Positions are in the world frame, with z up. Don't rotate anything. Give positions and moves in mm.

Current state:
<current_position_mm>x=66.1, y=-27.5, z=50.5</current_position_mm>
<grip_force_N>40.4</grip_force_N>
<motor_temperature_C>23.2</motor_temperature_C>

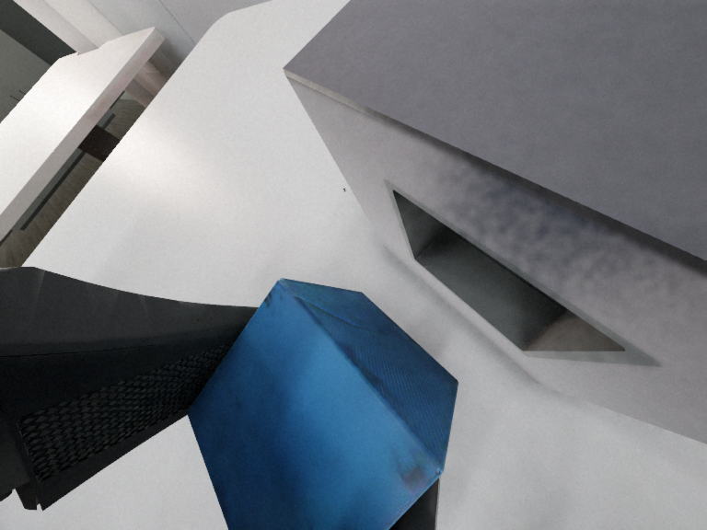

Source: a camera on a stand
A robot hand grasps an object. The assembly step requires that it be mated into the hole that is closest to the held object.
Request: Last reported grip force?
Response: 40.4 N
